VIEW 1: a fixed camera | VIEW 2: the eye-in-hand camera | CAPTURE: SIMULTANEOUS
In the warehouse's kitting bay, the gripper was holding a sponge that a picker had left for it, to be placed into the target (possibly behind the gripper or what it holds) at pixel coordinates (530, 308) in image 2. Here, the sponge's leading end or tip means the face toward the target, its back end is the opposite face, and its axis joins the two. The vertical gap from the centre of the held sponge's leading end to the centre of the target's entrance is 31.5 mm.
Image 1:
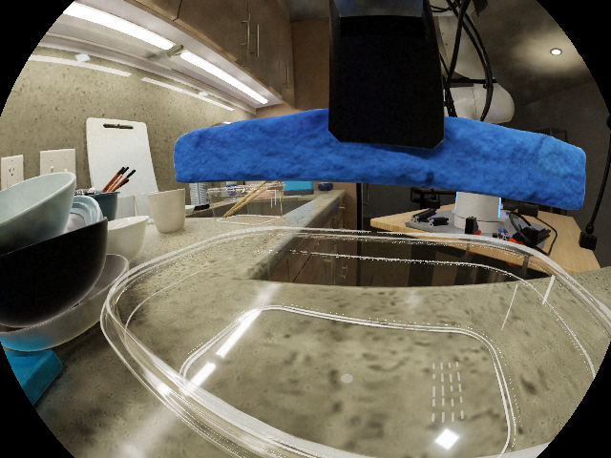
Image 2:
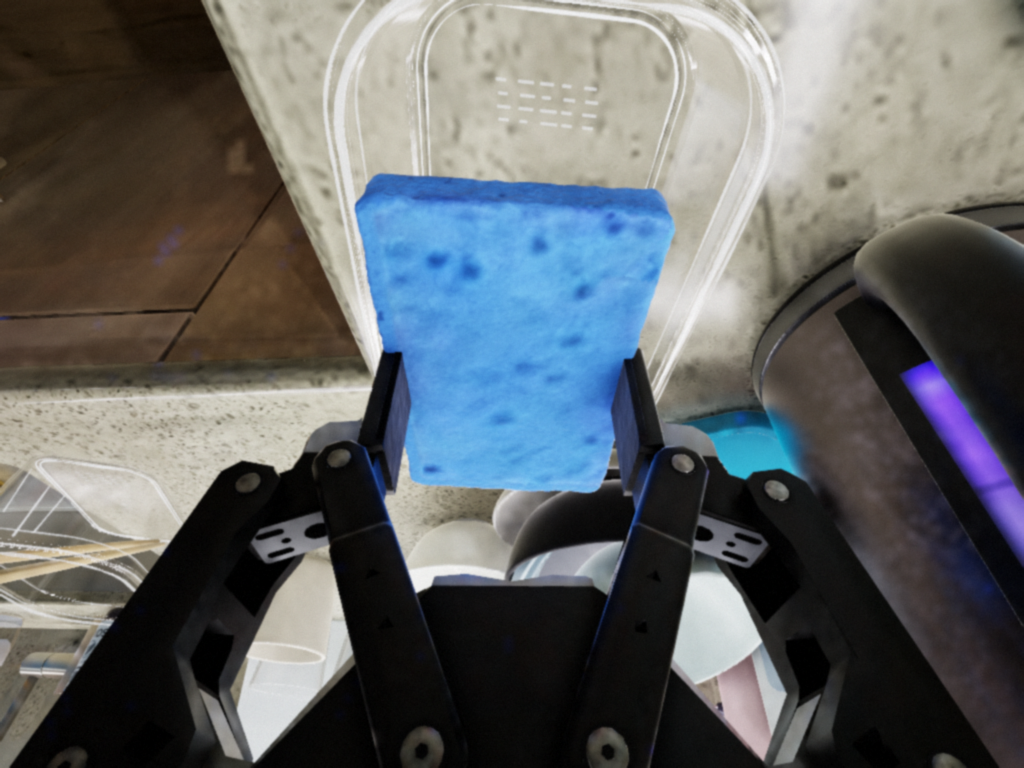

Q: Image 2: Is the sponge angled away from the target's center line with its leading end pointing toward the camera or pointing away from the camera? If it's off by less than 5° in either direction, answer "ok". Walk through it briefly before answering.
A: If it were straight, the sponge would be seen about 46° from end-on
It's seen about 43° from end-on
Its back end leans 46 - 43 = 3° toward the camera, so its leading end points away from the camera
Answer: ok
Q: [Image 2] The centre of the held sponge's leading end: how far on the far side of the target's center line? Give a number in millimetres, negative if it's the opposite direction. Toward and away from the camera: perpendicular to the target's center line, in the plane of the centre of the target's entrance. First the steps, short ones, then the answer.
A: Image 2: leading end at (511, 355), target at (530, 308)
Image 1: leading end at (377, 180), target at (353, 273)
Let g be the gap along the axis, d the offset away from image 2's camera, and s the offset to the right in image 2
s ≈ -5.8 mm
In image 2 it looks 14.7 mm out along the axis: 0.65 g + 0.76 d + 0.02 s = 14.7
In image 1 it looks 30.5 mm out along the axis: 0.91 g + 0.06 d - 0.41 s = 30.5
Solving: g = 31.4 mm, d = -7.4 mm
Answer: -7.4
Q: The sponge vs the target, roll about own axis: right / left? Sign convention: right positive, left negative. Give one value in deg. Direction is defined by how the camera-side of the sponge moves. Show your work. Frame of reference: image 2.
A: Across its leading end, its midline runs from (398, 349) to (624, 361)
Matched to the target, that would run from (397, 344) to (623, 365)
So it's rolled about 3° left
Answer: -3
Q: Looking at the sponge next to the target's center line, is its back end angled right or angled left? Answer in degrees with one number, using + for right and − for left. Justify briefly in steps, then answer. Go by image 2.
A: Leading end at (511, 355)
10 mm back along its center line: (510, 377)
If it were straight, that would be at (510, 379)
The difference has a component of 0.2 px left
At about 3.3 px/mm, that's 0.2 / 3.3 = 0.1 mm
Its back end leans asin(0.1 / 10) = 1° that way, so its leading end points right
Answer: -1
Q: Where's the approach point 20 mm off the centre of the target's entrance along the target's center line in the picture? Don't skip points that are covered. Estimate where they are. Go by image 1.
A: (353, 216)
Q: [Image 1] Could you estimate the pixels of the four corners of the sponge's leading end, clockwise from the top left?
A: (168, 185), (276, 176), (486, 190), (590, 216)
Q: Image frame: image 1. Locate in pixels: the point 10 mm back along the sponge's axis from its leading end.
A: (377, 151)
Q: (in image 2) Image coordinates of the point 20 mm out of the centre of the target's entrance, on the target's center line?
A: (529, 347)
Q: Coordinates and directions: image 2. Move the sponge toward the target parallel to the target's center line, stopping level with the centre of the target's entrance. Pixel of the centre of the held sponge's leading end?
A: (514, 291)
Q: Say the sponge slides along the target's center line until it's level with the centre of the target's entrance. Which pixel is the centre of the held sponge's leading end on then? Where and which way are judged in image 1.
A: (375, 267)
